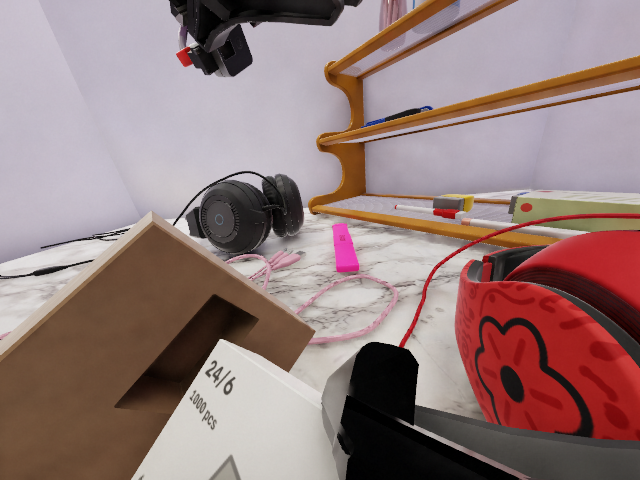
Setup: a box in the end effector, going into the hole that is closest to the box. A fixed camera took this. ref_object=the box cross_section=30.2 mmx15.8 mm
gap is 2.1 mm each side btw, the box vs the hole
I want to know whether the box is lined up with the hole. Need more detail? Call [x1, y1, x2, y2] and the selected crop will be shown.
[50, 190, 340, 480]
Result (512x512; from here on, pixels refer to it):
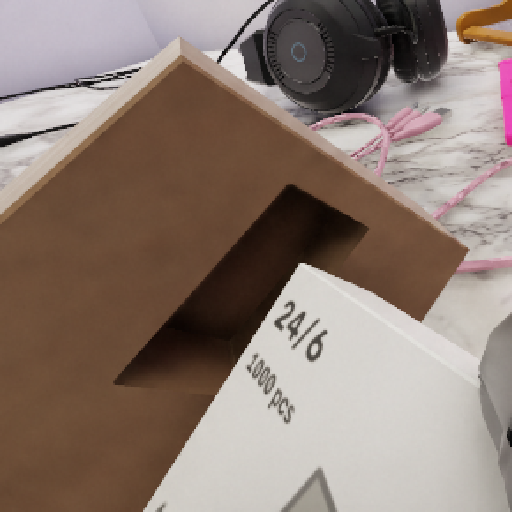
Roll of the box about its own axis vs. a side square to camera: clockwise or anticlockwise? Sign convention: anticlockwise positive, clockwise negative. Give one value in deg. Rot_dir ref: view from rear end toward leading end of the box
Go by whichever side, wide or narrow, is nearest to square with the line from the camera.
25
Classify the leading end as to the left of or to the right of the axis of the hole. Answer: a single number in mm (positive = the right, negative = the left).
-1.6
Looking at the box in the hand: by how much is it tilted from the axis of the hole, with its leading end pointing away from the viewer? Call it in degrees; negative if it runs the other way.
10
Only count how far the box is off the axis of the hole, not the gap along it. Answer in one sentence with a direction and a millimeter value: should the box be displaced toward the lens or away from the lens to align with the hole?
It should be displaced 3.9 mm toward the lens.
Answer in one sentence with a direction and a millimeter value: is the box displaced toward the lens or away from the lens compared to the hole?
It is displaced 3.9 mm away from the lens.
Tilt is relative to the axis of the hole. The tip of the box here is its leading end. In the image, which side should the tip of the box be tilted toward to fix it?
Right
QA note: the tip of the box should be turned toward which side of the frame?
Right
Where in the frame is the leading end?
(275, 387)
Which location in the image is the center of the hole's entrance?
(263, 292)
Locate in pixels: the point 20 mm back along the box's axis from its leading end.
(352, 488)
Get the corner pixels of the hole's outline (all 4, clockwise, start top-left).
(289, 182), (370, 228), (238, 398), (110, 384)
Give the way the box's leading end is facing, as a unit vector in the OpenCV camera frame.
[-0.77, 0.00, 0.64]
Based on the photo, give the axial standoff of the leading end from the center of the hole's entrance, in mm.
15.1 mm
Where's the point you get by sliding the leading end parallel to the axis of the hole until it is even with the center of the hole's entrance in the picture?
(257, 315)
